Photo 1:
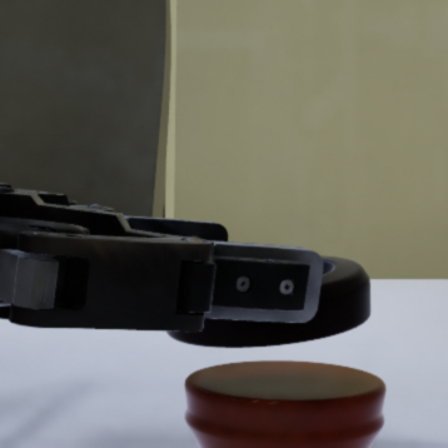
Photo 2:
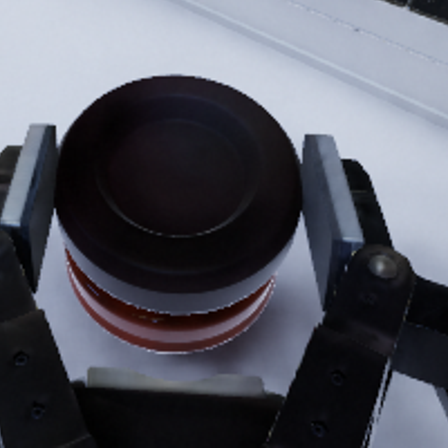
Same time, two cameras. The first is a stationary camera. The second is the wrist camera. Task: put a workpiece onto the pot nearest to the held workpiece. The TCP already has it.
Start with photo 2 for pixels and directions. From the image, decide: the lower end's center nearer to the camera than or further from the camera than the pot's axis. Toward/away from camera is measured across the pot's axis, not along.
Nearer
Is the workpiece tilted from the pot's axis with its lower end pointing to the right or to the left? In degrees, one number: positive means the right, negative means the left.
1
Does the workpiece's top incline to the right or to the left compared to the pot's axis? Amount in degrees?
Left, 1°
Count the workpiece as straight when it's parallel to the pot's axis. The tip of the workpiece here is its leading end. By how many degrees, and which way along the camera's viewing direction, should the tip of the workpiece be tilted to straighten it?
6° toward the camera
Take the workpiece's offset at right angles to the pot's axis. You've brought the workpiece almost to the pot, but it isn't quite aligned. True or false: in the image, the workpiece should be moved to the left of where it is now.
True
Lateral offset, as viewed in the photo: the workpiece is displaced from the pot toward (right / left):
Right
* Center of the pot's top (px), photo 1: (285, 379)
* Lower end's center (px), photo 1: (268, 324)
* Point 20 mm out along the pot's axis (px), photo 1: (286, 318)
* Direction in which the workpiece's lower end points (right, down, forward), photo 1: [0.09, 0.98, 0.16]
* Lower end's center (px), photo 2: (175, 197)
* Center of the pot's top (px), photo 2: (171, 220)
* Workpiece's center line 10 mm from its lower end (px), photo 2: (175, 175)
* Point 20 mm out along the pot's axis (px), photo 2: (172, 174)
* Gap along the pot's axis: 1.87 cm
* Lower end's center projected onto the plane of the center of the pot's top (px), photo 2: (174, 240)
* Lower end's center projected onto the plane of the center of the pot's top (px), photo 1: (267, 381)
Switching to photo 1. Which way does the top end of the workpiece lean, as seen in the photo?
Left
